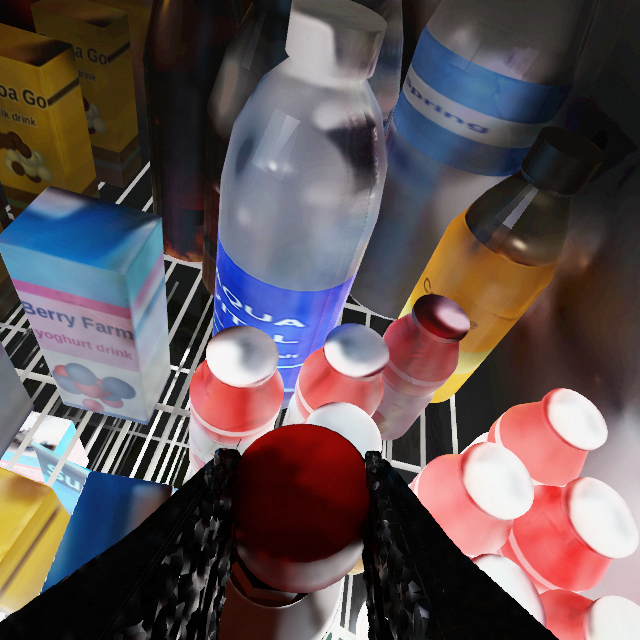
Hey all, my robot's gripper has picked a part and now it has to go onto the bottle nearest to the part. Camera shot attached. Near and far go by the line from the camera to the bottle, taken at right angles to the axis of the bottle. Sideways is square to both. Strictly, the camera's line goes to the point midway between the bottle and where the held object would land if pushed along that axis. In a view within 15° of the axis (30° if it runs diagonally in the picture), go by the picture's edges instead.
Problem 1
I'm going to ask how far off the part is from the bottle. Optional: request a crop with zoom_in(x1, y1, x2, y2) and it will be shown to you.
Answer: zoom_in(230, 400, 450, 620)
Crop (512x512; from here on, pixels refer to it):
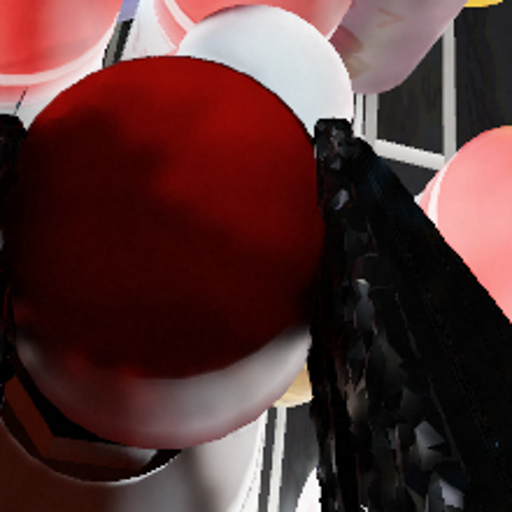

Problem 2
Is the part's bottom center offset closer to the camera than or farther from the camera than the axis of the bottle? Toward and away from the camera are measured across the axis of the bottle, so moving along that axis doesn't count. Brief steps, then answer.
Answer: Bottom at [166, 268], bottle at [122, 306]
Gap along the axis ≈ 5.2 mm
Pushed straight on, it lands at [156, 284]
Its miss has a component of 37.3 px farther from the camera
Scale that way ≈ 10.37 px/mm
Offset = 37.3 / 10.37 = 3.6 mm
Final answer: Farther

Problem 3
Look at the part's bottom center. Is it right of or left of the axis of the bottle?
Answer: Right

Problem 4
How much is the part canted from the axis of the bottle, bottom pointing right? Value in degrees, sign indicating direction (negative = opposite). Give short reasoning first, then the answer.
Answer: Bottom at [166, 268]
10 mm back along its center line: [166, 224]
If it were straight, that would be at [187, 233]
The difference has a component of 22.7 px left
At about 11.28 px/mm, that's 22.7 / 11.28 = 2.0 mm
Its upper end leans asin(2.0 / 10) = 12° that way, so its bottom points right
Final answer: 12

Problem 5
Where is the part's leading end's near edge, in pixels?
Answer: [78, 426]

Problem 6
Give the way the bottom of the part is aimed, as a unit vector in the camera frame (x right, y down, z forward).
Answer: [-0.03, 0.71, 0.71]

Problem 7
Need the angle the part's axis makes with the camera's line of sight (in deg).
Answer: 21

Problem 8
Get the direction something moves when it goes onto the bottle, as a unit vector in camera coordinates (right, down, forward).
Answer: [-0.22, 0.64, 0.74]

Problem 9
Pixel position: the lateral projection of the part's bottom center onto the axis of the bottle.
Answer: [131, 290]
